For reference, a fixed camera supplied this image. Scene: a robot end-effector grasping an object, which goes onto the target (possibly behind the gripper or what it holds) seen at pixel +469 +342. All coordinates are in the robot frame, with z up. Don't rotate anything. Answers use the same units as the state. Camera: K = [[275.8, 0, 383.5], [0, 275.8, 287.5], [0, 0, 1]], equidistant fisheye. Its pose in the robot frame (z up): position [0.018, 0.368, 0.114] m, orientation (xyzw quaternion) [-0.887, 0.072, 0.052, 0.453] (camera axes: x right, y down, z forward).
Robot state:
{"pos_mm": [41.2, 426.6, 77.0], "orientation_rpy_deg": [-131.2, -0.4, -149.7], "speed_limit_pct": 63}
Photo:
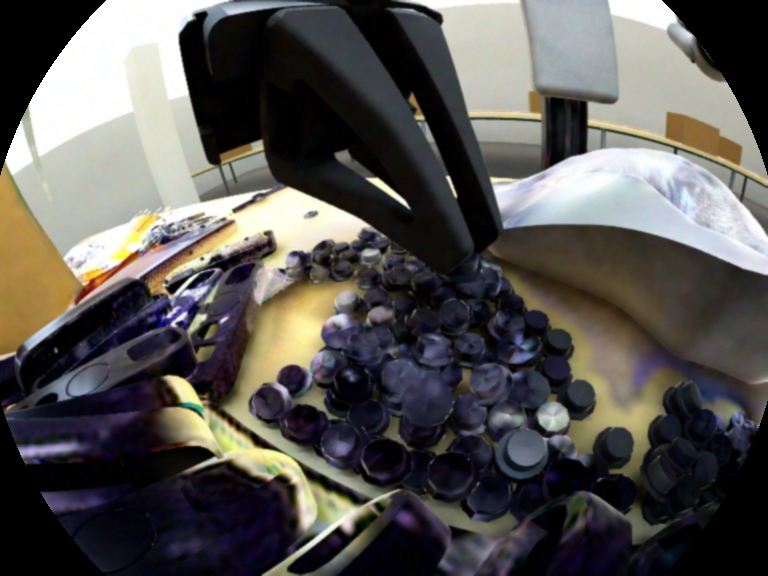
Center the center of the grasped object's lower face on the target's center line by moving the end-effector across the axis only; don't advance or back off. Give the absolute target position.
[42.1, 417.3, 77.0]
